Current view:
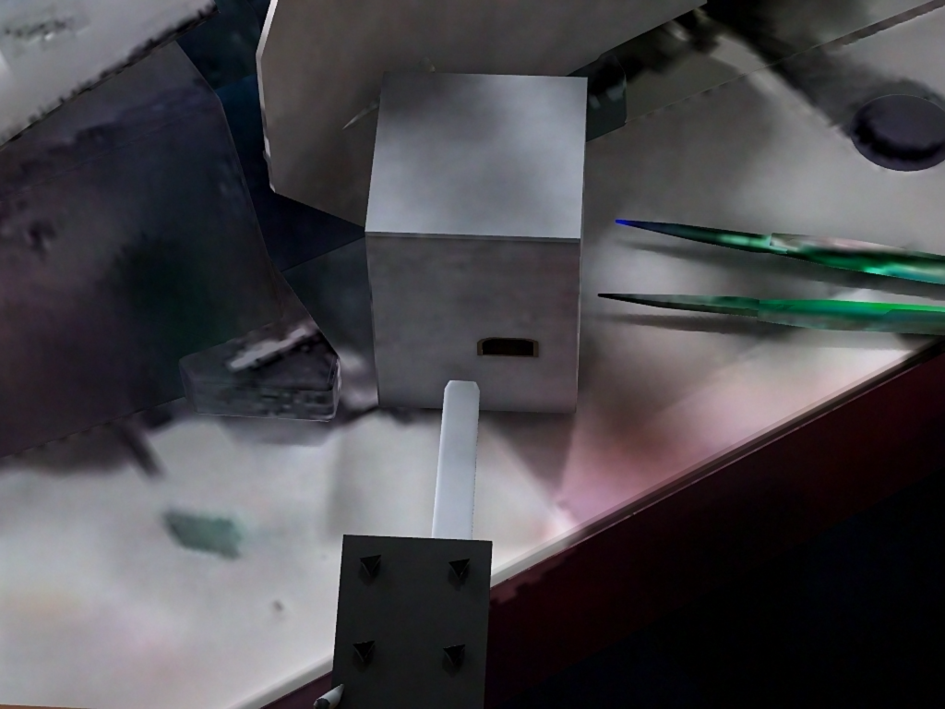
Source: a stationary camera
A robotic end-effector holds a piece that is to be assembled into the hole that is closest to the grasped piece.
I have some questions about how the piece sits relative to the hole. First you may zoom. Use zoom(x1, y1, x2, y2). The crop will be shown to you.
zoom(330, 300, 570, 540)
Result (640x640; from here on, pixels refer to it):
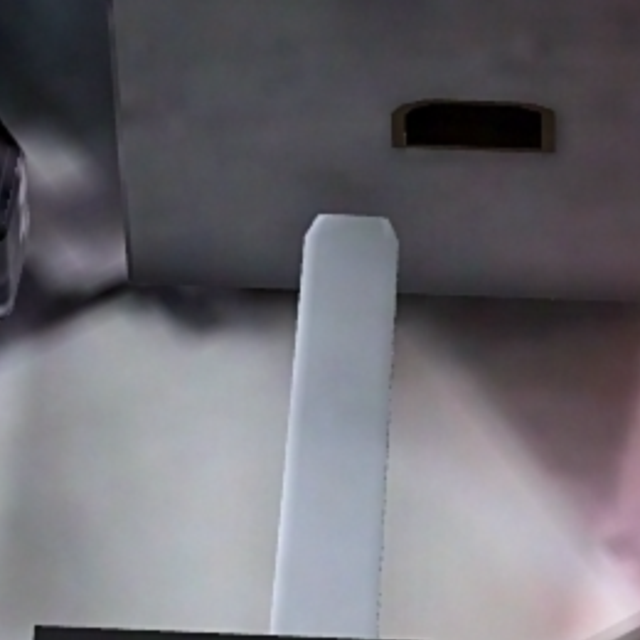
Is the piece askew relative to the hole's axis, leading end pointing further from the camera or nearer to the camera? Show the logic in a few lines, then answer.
If it were straight, the piece would be seen about 52° from end-on
It's seen about 68° from end-on
Its back end leans 68 - 52 = 16° further from the camera, so its leading end points nearer to the camera
Answer: Nearer
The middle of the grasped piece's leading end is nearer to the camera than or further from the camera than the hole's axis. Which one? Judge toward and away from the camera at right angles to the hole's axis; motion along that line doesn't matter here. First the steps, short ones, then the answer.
Leading end at (352, 219), hole at (473, 125)
Gap along the axis ≈ 8.7 mm
Pushed straight in, it lands at (359, 140)
Its miss has a component of 22.7 px further from the camera
Scale that way ≈ 7.27 px/mm
Offset = 22.7 / 7.27 = 3.1 mm
Answer: Further
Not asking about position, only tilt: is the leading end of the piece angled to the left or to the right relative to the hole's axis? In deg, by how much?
Left, 1°
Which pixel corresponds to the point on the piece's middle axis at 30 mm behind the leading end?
(333, 550)
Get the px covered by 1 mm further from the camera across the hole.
7.3
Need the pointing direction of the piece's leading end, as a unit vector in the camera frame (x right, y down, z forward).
[0.05, -0.92, 0.38]
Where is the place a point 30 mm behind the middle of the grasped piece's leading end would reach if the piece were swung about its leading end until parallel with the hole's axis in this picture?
(330, 503)
